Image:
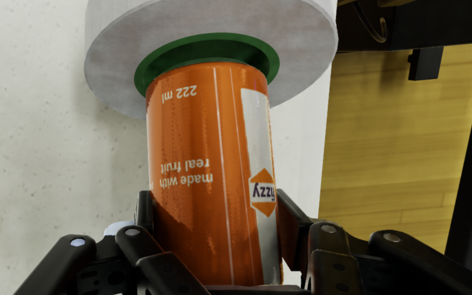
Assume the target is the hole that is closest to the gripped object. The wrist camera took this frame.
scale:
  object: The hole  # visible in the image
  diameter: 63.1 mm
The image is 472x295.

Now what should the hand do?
Swing the gripped object's rear end 8° towards the camera, pivoting on its leading end. Move the gripped object 6.4 mm away from the camera. Then guide it straight in.
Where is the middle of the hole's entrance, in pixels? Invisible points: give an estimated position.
(204, 79)
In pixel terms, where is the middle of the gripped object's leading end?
(204, 79)
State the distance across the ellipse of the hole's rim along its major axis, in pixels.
128
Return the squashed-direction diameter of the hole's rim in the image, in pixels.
65
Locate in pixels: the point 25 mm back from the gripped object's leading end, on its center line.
(207, 129)
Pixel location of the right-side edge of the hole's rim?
(269, 71)
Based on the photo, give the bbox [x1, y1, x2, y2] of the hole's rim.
[142, 39, 269, 106]
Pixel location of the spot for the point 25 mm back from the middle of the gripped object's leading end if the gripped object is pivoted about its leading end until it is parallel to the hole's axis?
(207, 126)
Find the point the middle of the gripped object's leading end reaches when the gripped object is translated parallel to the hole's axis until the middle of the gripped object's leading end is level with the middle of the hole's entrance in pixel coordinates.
(203, 72)
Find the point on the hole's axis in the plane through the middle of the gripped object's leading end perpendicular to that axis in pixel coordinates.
(205, 85)
